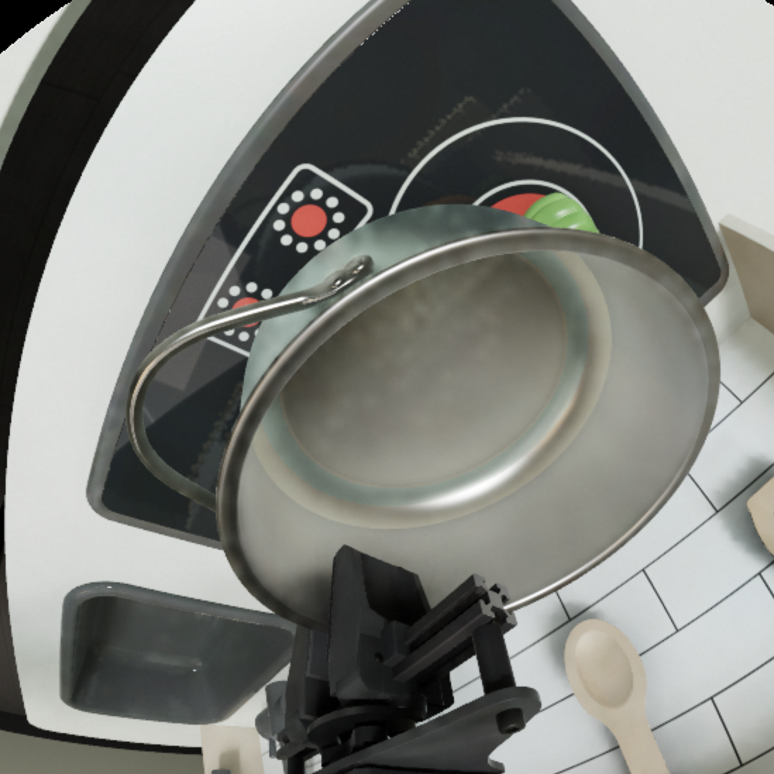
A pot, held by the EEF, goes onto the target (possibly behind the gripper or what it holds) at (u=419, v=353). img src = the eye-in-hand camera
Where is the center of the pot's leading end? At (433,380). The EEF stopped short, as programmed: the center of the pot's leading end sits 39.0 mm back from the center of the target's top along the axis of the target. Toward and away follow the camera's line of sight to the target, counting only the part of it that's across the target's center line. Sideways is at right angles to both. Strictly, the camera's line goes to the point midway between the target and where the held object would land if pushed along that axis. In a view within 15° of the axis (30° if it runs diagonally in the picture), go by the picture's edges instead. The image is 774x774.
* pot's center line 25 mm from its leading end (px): (464,431)
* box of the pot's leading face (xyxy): [269, 222, 573, 492]
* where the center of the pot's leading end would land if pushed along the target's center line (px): (402,326)
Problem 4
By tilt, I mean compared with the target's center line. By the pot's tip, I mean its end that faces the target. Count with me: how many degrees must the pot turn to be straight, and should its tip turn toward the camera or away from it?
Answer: 2 degrees, away from the camera.
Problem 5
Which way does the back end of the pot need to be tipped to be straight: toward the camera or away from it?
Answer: The back end needs to be tipped toward the camera.
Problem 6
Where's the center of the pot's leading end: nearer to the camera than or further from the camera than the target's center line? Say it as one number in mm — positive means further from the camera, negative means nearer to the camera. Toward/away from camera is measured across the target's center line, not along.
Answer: -14
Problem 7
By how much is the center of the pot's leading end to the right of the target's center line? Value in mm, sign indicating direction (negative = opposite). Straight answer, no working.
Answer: 0
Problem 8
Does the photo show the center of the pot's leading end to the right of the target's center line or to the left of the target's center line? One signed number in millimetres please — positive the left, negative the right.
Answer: 0
